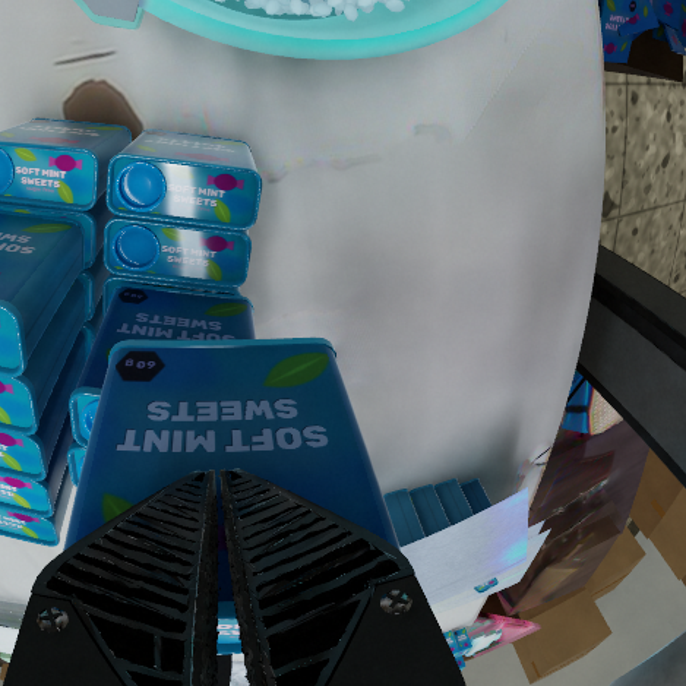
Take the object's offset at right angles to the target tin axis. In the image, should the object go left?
Yes

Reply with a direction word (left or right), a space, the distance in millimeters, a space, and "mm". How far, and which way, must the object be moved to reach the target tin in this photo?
left 24.8 mm

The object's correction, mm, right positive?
-24.8 mm

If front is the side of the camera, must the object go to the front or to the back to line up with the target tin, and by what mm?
To the front, 5.8 mm.

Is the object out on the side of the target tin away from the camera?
Yes

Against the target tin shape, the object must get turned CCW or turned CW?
CW

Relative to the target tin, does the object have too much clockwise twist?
No.

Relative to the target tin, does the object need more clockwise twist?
Yes.

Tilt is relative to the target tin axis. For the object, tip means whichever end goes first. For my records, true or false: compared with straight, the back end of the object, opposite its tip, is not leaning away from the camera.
False

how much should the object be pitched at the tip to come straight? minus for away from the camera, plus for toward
-3.2°

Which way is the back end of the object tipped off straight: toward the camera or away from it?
The back end is tipped away from the camera.
